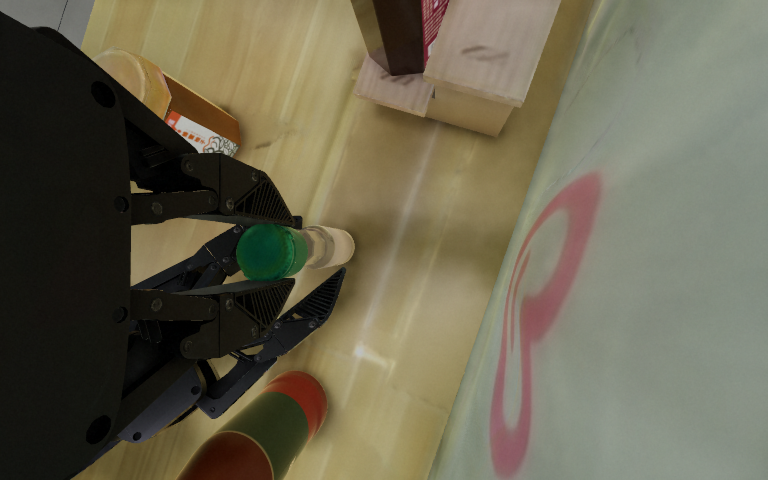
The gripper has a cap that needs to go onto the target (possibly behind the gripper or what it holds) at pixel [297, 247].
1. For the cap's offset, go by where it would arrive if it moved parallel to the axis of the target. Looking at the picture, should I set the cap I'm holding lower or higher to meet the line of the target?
higher
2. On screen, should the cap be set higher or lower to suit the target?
higher
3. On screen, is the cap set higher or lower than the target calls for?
lower
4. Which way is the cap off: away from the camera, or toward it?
toward
